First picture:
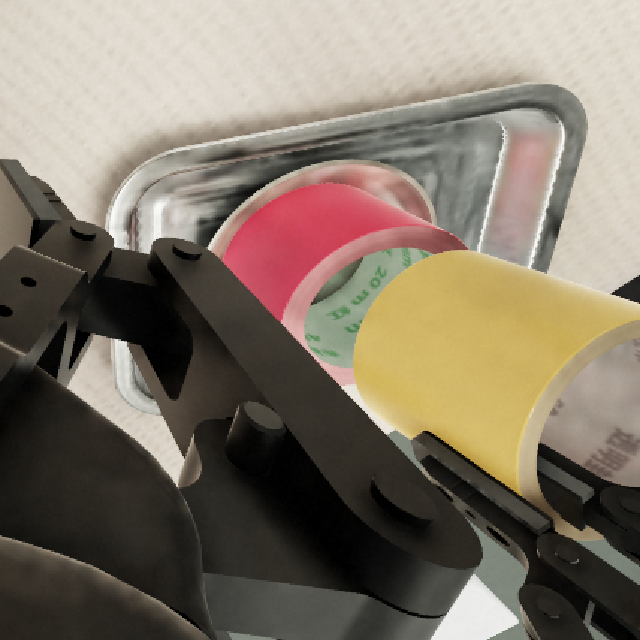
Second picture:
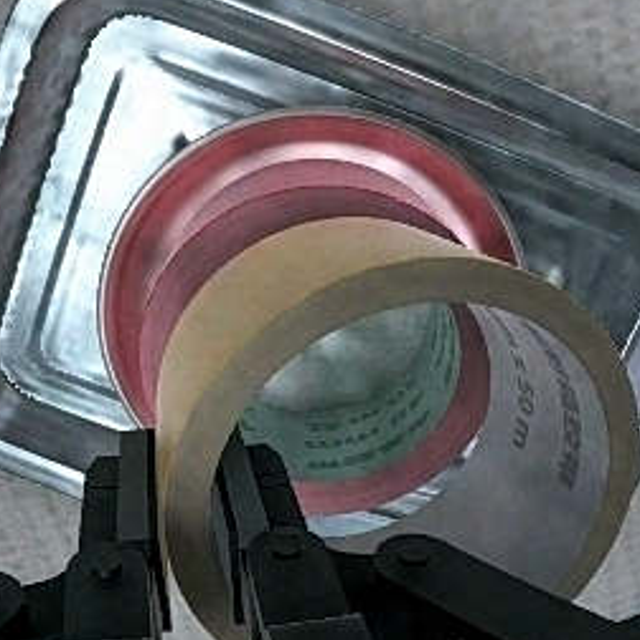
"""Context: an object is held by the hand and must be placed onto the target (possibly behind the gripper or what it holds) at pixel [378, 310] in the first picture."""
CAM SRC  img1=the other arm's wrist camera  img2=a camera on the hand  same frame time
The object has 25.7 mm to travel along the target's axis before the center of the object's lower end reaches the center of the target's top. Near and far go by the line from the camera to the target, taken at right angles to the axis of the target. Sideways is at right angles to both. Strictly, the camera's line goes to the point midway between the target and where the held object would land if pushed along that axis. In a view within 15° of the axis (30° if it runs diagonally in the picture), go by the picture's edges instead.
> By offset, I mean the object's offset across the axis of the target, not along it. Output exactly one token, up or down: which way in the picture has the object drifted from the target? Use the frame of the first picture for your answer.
up
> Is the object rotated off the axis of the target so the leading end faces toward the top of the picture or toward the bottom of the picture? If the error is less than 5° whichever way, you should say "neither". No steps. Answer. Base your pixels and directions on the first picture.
down
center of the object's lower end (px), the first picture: (439, 341)
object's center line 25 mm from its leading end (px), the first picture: (510, 376)
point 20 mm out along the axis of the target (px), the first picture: (418, 339)
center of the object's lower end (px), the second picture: (346, 402)
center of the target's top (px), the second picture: (323, 366)
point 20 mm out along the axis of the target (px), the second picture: (328, 398)
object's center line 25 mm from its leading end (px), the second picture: (375, 440)
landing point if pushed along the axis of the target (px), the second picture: (338, 360)
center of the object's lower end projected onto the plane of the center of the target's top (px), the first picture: (385, 305)
